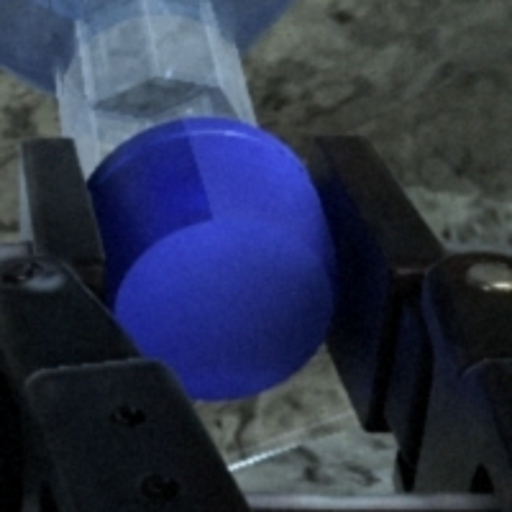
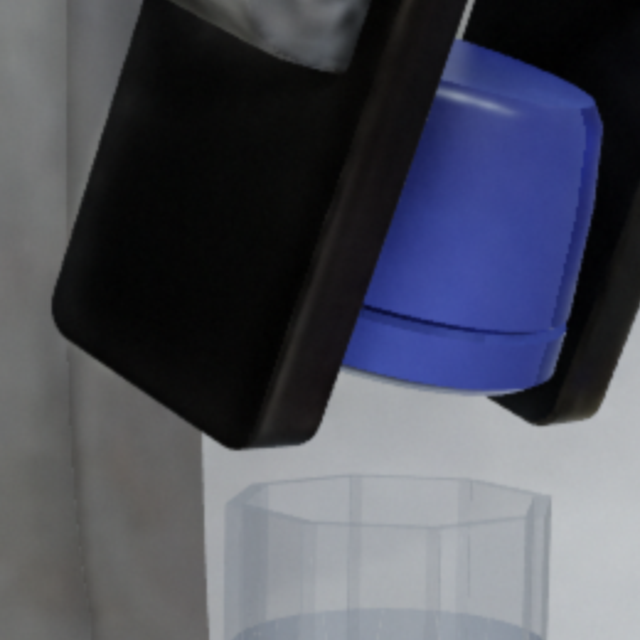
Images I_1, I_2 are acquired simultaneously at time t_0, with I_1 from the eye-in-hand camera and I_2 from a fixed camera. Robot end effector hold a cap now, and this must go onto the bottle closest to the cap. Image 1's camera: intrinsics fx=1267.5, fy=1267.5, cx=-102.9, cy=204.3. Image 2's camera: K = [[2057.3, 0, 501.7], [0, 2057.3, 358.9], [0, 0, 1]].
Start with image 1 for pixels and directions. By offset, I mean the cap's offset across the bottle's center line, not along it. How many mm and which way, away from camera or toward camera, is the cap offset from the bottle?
2.7 mm away from the camera.

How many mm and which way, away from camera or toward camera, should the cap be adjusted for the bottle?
2.7 mm toward the camera.

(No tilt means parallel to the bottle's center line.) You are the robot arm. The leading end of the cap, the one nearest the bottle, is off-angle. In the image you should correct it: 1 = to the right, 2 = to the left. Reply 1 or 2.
1

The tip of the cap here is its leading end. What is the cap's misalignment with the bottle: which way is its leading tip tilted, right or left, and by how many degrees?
Left, 3 degrees

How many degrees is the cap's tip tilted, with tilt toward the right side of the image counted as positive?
-3°

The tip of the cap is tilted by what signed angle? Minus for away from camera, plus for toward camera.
-18°

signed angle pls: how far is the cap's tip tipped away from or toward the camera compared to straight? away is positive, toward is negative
+18°

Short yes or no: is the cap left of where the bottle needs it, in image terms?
No
